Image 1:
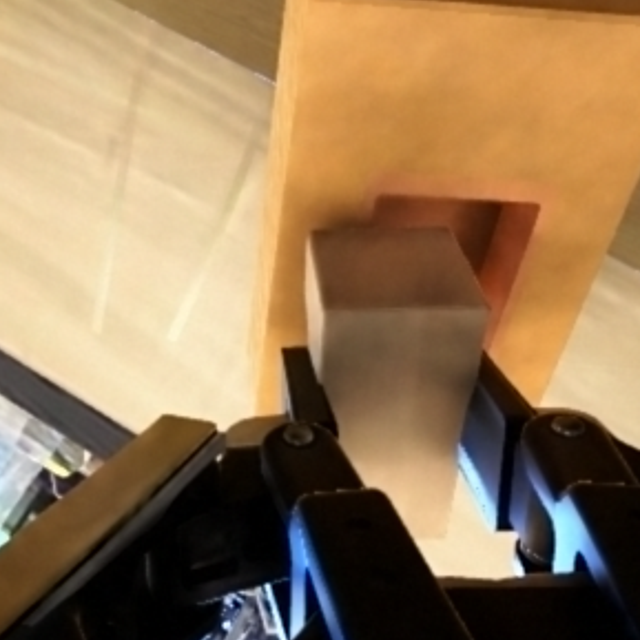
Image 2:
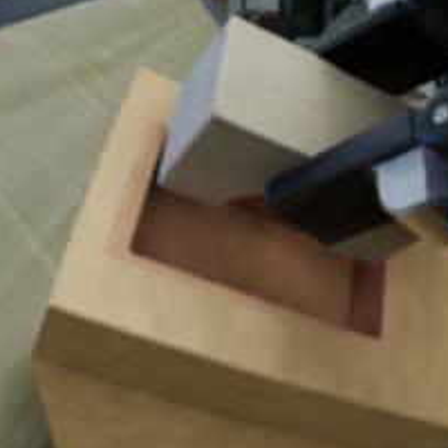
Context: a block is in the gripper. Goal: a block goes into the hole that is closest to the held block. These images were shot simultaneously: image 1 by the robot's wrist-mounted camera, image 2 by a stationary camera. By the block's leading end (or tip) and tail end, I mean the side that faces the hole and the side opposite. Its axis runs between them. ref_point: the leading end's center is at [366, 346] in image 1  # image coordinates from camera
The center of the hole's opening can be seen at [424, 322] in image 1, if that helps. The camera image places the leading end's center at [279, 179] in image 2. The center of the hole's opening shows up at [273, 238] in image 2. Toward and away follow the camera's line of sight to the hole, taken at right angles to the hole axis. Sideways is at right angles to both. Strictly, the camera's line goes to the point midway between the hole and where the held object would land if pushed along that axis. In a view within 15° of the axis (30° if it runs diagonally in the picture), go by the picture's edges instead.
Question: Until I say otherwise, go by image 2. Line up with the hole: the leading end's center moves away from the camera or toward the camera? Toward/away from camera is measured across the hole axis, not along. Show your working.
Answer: Image 2: leading end at [279, 179], hole at [273, 238]
Image 1: leading end at [366, 346], hole at [424, 322]
Let g be the gap along the axis, d the offset away from image 2's camera, and s the offset to the right in image 2
s ≈ -8.9 mm
In image 2 it looks 11.2 mm out along the axis: 0.62 g + 0.79 d + 0.04 s = 11.2
In image 1 it looks 1.5 mm out along the axis: 0.67 g - 0.58 d - 0.45 s = 1.5
Solving: g = 5.3 mm, d = 10.5 mm
So: Toward
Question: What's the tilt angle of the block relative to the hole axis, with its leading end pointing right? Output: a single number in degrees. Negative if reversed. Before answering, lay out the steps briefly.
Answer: Leading end at [279, 179]
20 mm back along its center line: [325, 138]
If it were straight, that would be at [319, 135]
The difference has a component of 6.5 px right
At about 4.45 px/mm, that's 6.5 / 4.45 = 1.5 mm
Its tail end leans asin(1.5 / 20) = 4° that way, so its leading end points left
So: -4
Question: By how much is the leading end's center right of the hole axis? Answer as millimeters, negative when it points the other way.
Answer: -8.9
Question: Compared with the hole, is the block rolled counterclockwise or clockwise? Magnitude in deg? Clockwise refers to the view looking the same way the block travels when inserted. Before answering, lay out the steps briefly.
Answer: Across its leading end, its midline runs from [166, 135] to [375, 219]
Matched to the hole, that would run from [169, 126] to [375, 227]
So it's rolled about 5° counterclockwise
So: Counterclockwise, 5°
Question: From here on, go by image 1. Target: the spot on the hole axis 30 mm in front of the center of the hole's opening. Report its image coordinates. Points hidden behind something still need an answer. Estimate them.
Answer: [454, 421]
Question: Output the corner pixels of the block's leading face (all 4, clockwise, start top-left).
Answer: [306, 227], [450, 224], [416, 443], [297, 447]
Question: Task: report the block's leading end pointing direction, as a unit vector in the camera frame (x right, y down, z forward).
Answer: [-0.03, -0.54, 0.84]
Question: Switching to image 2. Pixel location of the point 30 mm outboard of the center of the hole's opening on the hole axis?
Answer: [338, 176]
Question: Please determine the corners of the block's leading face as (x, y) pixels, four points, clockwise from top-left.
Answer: [177, 89], [375, 175], [376, 267], [155, 186]
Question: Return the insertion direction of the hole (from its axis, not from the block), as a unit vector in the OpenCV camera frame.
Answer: [-0.48, 0.43, 0.77]
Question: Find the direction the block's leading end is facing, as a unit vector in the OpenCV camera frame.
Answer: [-0.54, 0.39, 0.74]
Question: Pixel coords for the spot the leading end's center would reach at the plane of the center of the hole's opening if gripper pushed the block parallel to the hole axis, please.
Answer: [270, 190]
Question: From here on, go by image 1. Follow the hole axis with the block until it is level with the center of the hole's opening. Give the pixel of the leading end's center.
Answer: [363, 330]
